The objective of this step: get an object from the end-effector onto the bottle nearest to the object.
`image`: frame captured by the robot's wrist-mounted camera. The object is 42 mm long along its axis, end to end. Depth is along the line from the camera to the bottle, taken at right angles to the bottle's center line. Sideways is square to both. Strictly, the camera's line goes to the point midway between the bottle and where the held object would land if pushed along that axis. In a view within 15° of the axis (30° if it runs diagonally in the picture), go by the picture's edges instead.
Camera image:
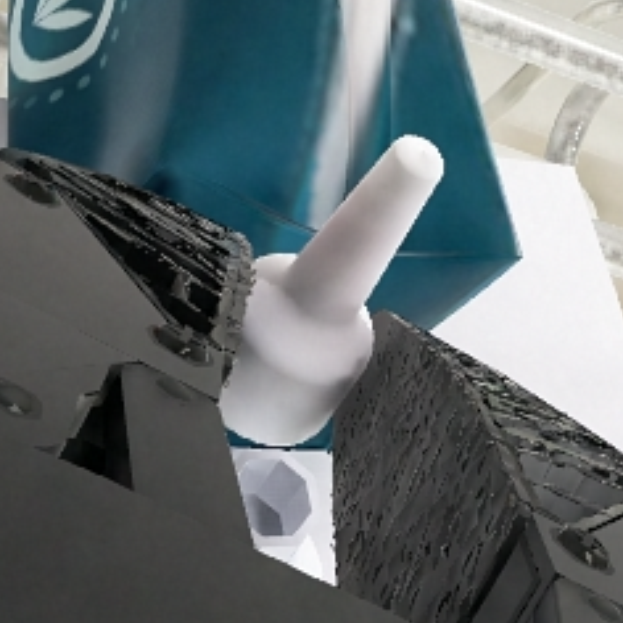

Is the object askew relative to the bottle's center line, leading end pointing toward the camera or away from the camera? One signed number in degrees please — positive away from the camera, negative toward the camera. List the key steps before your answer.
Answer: If it were straight, the object would be seen about 35° from end-on
It's seen about 45° from end-on
Its top leans 45 - 35 = 10° away from the camera, so its leading end points toward the camera
Final answer: -10
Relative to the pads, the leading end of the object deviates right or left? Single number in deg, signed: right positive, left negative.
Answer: 0
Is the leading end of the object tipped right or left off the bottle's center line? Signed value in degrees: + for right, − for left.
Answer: -2
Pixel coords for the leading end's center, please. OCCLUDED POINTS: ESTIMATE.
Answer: [256, 382]
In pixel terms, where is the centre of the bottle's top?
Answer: [271, 497]
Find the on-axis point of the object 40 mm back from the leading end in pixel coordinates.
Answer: [412, 166]
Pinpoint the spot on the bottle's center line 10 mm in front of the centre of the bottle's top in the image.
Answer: [295, 464]
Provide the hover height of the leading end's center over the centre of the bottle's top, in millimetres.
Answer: 23.6 mm
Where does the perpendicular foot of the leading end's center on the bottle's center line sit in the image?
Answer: [331, 414]
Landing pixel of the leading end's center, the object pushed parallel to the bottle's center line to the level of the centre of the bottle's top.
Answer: [203, 467]
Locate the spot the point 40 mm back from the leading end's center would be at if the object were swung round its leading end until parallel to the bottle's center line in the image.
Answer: [375, 193]
